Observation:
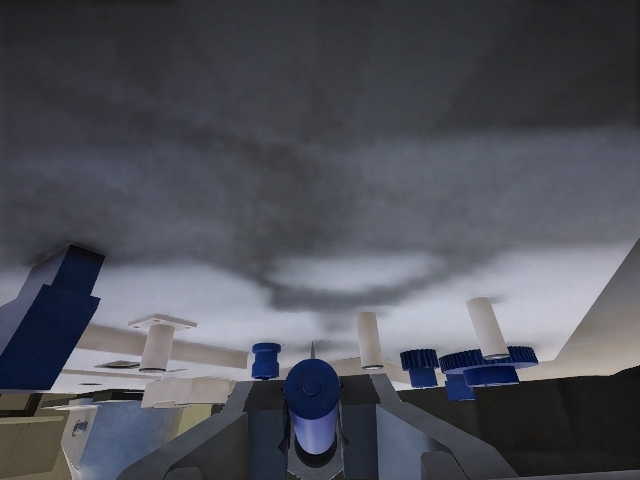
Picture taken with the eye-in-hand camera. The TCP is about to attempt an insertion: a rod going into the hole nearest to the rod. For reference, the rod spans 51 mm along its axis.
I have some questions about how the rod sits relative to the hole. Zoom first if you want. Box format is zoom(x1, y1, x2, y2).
zoom(220, 330, 370, 480)
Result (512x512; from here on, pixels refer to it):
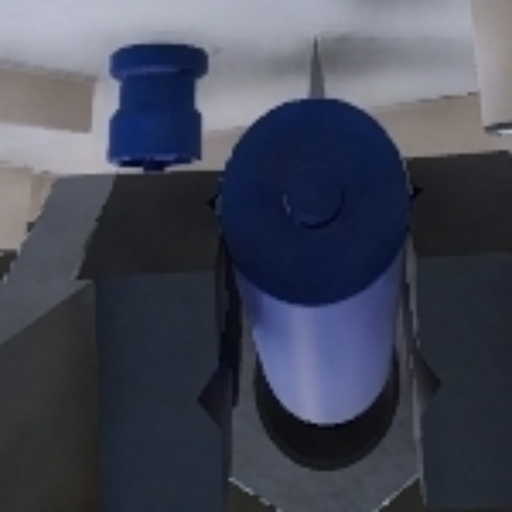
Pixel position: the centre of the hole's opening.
(327, 376)
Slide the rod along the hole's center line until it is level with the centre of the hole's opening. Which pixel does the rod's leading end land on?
(327, 337)
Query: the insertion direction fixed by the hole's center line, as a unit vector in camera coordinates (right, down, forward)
[-0.01, 0.52, 0.85]
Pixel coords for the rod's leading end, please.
(327, 342)
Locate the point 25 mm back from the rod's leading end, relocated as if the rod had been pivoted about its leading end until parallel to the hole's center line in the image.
(327, 355)
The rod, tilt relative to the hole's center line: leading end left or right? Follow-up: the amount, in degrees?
1° right
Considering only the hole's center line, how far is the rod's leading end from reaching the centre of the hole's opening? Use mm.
Hard to tell from nearly end-on: probably 8 to 23 mm. A look from the side would help.
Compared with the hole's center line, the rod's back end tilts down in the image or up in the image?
up
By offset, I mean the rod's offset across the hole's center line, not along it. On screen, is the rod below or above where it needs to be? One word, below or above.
above
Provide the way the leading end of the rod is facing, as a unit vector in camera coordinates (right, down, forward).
[0.01, 0.70, 0.71]
